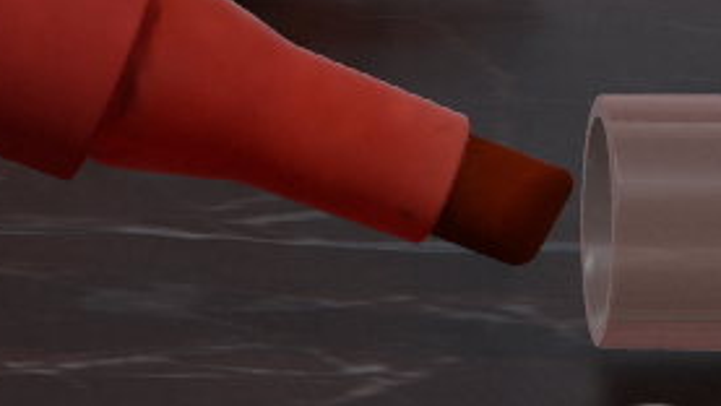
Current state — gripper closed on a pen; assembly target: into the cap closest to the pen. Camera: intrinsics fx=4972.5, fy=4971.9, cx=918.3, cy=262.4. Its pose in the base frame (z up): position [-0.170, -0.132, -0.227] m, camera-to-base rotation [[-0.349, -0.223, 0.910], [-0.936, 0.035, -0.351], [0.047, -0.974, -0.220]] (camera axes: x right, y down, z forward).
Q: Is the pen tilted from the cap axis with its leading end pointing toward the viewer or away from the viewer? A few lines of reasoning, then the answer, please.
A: If it were straight, the pen would be seen about 83° from end-on
It's seen about 79° from end-on
Its tail end leans 83 - 79 = 4° toward the viewer, so its leading end points away from the viewer
So: away

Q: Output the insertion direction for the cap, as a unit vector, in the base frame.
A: [-0.16, -0.99, 0.00]

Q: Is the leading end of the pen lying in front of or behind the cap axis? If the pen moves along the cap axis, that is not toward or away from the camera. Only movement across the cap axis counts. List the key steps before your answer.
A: Leading end at (559, 224), cap at (597, 221)
Gap along the axis ≈ 2.4 mm
Pushed straight in, it lands at (601, 224)
Its miss has a component of 4.5 px toward the viewer
Scale that way ≈ 2.4 px/mm
Offset = 4.5 / 2.4 = 1.9 mm
So: in front

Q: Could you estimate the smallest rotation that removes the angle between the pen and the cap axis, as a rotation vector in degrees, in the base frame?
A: [-21, 3, 0]

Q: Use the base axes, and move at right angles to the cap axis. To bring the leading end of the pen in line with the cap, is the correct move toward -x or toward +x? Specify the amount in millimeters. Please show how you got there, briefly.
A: Move toward the bottom of the picture ≈ -0.2 mm, along [-0.21, 0.04, -0.98]
Move away from the viewer ≈ 1.9 mm, along [0.96, -0.16, -0.22]
x: -0.2 × -0.21 + 1.9 × 0.96 = 1.9 mm
So: 1.9 mm +x

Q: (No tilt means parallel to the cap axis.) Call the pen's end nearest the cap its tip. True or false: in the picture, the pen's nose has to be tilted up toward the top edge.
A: True

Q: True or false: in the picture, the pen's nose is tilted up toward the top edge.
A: False

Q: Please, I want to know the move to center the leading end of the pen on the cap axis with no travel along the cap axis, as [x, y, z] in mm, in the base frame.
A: [1.9, -0.3, -0.2]
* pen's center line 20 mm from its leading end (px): (223, 96)
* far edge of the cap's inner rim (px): (583, 221)
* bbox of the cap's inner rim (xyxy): [584, 122, 610, 321]
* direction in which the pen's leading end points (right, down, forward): [0.90, 0.35, 0.26]
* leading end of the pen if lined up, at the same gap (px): (555, 221)
